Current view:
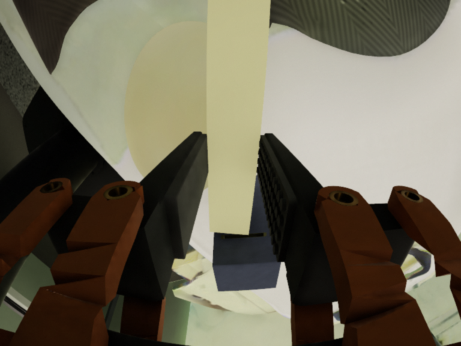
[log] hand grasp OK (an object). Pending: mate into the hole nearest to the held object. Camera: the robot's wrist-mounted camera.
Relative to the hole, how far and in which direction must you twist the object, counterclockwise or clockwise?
Twist it 6° counterclockwise.
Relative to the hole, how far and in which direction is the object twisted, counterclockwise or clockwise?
It's twisted 6° clockwise.
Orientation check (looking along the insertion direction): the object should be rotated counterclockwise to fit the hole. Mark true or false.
True
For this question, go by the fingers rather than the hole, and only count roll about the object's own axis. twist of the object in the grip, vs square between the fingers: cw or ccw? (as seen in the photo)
cw
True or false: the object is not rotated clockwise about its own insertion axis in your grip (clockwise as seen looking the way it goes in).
False
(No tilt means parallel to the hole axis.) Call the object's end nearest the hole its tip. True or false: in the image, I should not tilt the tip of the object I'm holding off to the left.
True
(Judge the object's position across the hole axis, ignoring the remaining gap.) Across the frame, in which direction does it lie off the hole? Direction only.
left
